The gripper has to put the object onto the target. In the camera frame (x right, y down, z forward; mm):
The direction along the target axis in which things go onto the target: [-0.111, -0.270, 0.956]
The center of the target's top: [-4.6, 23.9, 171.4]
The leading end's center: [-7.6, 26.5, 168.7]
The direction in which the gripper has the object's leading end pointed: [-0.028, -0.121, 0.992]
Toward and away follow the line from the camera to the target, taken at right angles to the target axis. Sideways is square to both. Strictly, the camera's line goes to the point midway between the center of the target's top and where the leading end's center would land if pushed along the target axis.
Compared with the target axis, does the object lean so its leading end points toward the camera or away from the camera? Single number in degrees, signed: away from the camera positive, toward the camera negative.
9
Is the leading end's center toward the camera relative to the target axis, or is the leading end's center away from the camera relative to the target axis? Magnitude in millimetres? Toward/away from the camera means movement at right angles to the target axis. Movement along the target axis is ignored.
away, 1.2 mm
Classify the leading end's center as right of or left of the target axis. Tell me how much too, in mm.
left, 3.6 mm
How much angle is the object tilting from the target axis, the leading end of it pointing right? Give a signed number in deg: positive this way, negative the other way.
3
